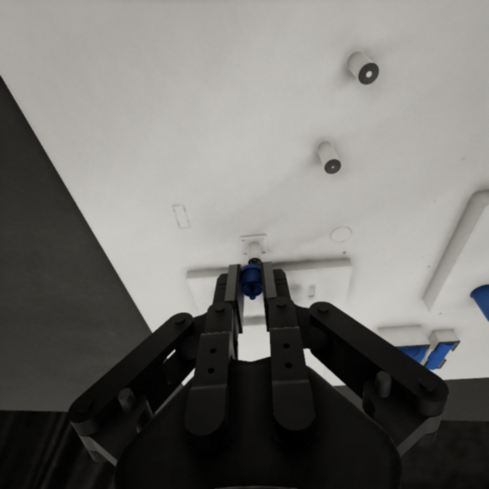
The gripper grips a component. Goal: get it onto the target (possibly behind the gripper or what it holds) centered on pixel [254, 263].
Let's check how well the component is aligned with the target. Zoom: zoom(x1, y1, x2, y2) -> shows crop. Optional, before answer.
zoom(220, 230, 320, 330)
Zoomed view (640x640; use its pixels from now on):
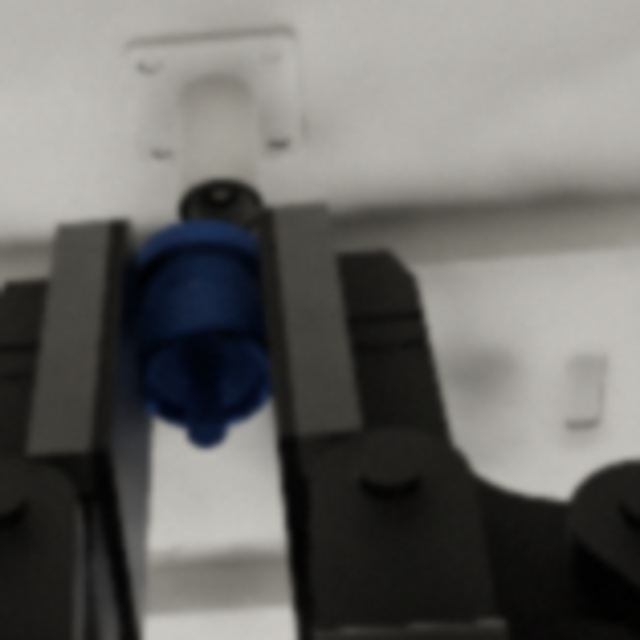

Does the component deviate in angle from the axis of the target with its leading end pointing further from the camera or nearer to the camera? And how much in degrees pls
9° further

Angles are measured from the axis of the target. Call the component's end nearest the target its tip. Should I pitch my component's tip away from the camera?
No.

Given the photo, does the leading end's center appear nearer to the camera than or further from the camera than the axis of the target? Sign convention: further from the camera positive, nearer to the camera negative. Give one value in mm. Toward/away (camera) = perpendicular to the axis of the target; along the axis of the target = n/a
3.0

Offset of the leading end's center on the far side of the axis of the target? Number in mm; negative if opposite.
3.0

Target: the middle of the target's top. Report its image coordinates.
[221, 212]

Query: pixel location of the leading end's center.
[201, 274]

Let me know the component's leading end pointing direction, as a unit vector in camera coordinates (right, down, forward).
[-0.01, -0.57, 0.82]

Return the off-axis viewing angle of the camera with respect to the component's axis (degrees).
40

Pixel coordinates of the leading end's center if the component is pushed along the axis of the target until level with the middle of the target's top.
[200, 234]

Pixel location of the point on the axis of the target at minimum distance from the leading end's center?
[223, 252]

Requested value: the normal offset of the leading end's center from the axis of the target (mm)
3.7
